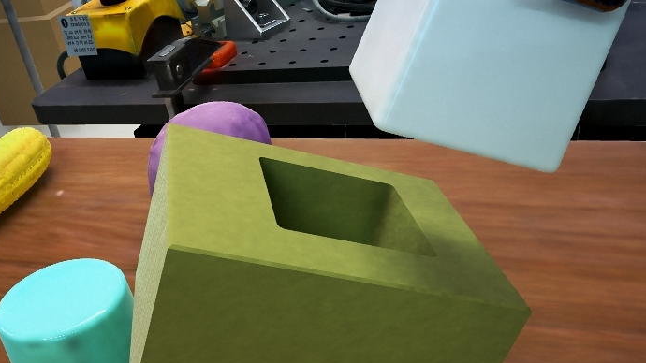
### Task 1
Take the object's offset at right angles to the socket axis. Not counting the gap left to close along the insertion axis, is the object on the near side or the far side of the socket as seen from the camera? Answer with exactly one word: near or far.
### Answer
near
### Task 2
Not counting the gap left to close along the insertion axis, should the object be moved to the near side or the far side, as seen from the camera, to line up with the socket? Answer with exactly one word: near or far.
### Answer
far
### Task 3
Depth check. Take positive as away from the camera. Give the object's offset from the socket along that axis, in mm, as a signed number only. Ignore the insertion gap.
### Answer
-7
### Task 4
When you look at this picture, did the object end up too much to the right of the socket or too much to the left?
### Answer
right
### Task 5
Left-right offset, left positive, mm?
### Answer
-13 mm
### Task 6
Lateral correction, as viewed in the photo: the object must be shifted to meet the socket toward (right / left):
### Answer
Left
